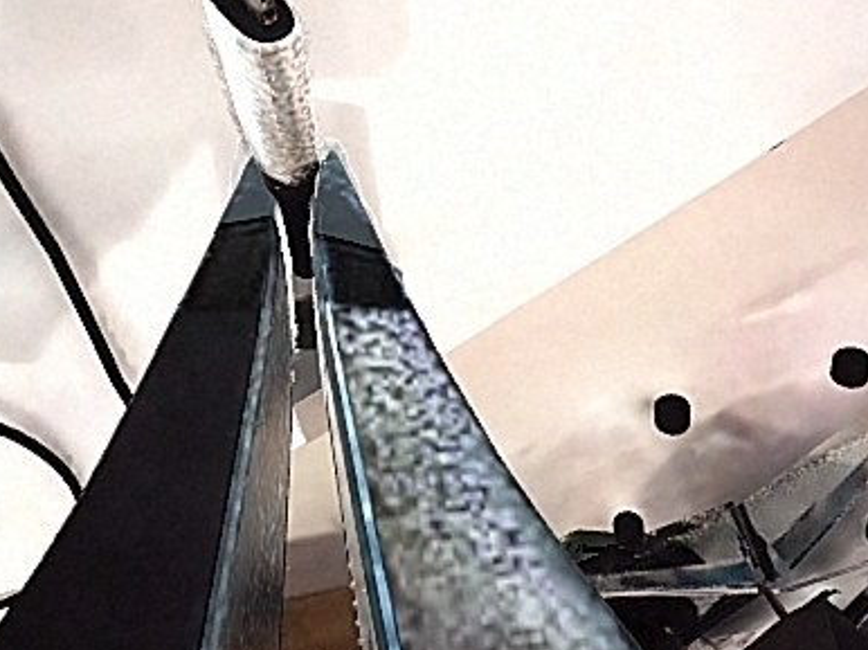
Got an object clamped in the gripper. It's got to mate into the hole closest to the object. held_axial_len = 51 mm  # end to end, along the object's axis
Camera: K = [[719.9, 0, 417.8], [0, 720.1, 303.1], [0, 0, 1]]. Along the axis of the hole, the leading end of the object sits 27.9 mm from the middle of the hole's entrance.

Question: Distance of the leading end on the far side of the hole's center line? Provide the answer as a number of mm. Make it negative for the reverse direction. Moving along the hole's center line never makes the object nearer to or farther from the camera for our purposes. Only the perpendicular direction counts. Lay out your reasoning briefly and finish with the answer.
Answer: Leading end at [307, 265], hole at [306, 321]
Gap along the axis ≈ 27.9 mm
Pushed straight in, it lands at [324, 343]
Its miss has a component of 25.2 px toward the camera
Scale that way ≈ 5.37 px/mm
Offset = 25.2 / 5.37 = 4.7 mm
=> -4.7
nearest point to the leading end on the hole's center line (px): [286, 239]
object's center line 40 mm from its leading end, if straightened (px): [260, 40]
